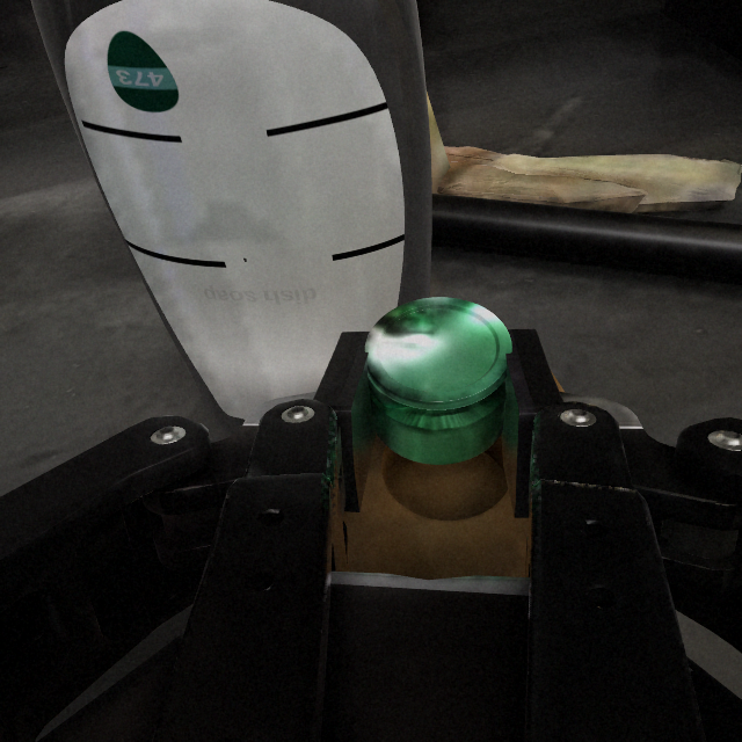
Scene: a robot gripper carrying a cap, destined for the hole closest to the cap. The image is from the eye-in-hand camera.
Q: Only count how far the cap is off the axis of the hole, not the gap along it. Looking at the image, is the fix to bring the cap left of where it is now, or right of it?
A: The fix is to bring it right.

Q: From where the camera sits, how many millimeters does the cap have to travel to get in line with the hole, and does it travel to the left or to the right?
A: 2 mm, to the right

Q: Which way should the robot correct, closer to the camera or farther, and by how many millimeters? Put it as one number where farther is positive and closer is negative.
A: +2 mm

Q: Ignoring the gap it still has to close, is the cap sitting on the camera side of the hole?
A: Yes

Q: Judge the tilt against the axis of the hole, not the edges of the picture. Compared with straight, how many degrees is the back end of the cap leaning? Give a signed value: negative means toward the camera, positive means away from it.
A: -3°
